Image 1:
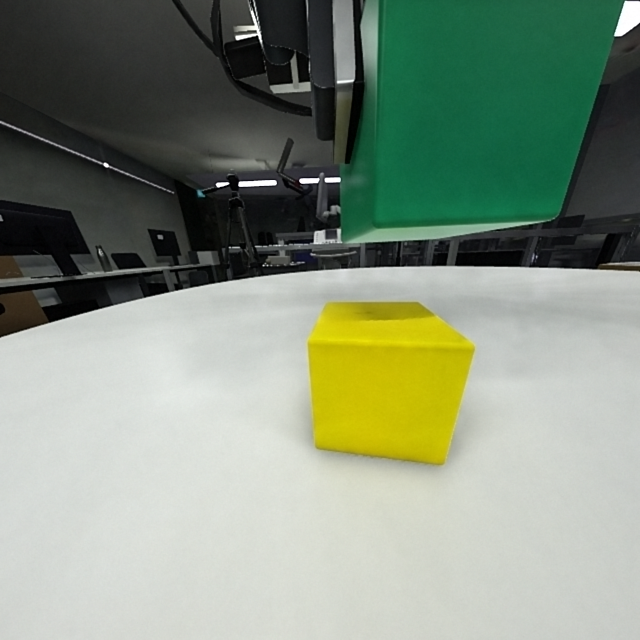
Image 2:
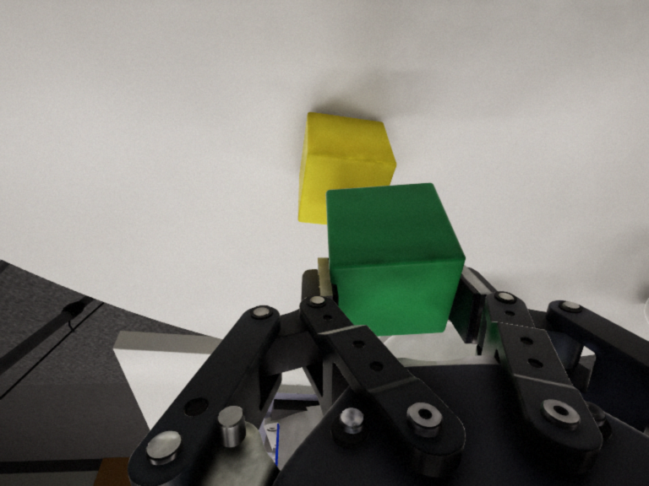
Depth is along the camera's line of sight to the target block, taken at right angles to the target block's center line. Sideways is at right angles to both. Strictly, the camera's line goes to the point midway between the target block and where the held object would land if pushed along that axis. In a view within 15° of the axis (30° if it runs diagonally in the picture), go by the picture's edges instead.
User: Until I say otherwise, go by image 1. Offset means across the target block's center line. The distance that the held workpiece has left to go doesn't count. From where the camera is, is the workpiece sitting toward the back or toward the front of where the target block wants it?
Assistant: back
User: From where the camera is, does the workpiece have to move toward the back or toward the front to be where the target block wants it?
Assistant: front
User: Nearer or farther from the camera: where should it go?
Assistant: nearer
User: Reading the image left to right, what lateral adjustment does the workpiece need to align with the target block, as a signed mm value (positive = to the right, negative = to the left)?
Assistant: -12.2 mm
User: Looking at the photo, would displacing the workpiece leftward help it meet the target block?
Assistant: Yes
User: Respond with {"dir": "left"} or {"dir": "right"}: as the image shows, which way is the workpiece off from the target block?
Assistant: {"dir": "right"}
